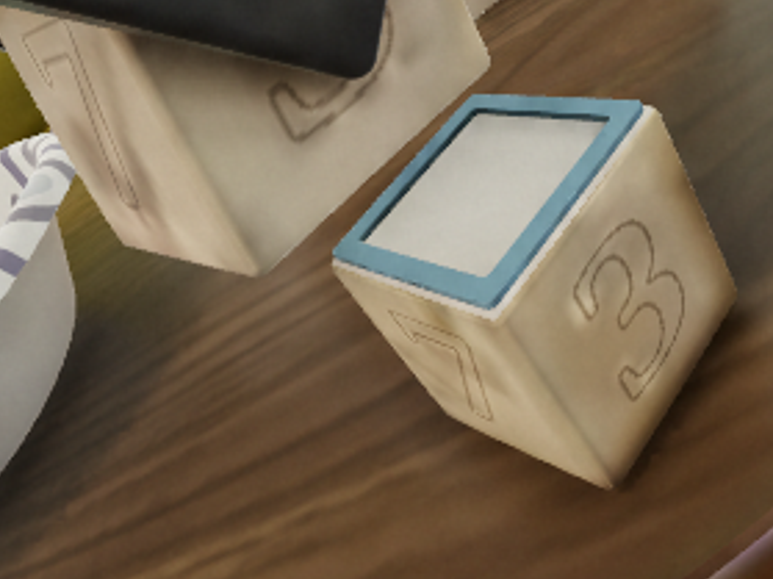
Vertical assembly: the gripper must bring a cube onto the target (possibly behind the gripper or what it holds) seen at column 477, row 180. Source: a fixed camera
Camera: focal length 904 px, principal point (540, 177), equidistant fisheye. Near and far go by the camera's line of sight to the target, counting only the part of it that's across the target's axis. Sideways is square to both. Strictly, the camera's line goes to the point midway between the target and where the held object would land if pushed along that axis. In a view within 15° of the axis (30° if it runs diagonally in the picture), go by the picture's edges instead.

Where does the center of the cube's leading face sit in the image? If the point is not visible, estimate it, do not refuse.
(297, 161)
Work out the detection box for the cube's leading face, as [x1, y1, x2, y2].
[122, 63, 500, 284]
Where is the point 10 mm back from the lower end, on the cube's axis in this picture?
(243, 72)
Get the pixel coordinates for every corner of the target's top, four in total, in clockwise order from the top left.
(472, 93), (652, 96), (487, 306), (322, 256)
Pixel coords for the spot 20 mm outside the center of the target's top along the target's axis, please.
(372, 28)
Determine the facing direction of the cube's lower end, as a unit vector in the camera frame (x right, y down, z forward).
[0.40, 0.80, 0.45]
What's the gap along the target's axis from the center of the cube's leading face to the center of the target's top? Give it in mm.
15 mm
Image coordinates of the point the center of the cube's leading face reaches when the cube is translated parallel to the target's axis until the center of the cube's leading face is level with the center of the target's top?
(382, 267)
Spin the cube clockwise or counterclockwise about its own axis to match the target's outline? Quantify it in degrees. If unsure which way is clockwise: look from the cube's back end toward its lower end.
Clockwise, 5 degrees
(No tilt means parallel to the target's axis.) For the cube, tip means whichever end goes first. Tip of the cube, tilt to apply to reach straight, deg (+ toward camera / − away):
-3°
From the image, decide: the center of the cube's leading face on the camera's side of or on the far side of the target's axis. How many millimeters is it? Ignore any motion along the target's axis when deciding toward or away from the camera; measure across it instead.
Camera's side, 2 mm
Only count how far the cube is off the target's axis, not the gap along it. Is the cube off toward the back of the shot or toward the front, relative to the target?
Toward the front
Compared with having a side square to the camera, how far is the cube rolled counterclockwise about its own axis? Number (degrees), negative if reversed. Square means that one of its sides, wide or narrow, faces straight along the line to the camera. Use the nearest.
26
